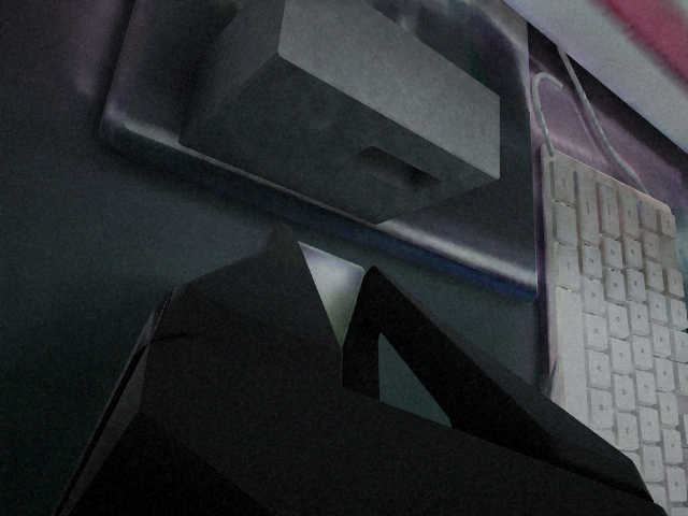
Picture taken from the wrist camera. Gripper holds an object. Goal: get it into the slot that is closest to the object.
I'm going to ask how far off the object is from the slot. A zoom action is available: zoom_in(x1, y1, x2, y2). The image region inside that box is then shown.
zoom_in(130, 0, 480, 350)
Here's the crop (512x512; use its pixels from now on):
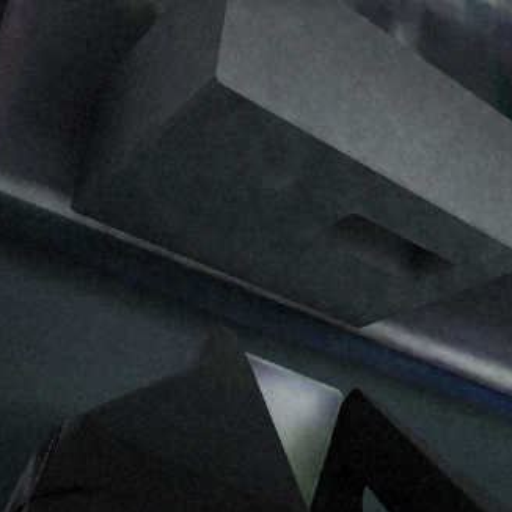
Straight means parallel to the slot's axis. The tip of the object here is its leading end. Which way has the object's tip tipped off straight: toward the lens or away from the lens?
Away from the lens, by 2°.
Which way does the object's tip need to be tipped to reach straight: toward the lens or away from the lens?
Toward the lens, by 2°.
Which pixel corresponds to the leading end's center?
[277, 372]
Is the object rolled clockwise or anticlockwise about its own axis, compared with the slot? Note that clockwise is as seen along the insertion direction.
anticlockwise
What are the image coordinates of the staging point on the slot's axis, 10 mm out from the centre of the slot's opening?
[382, 295]
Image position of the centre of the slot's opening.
[385, 250]
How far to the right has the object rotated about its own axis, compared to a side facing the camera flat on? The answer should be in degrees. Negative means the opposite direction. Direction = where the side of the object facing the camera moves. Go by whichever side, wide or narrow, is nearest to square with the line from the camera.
9
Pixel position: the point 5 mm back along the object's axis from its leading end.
[268, 397]
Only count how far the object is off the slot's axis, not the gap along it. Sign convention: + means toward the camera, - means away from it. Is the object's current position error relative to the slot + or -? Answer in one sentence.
The error is +.
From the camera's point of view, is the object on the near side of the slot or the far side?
The near side.
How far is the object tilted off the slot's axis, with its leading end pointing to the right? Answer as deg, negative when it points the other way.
12
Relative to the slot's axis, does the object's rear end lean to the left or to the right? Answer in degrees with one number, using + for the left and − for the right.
12
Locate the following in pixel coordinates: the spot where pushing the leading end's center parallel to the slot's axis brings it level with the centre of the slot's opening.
[294, 216]
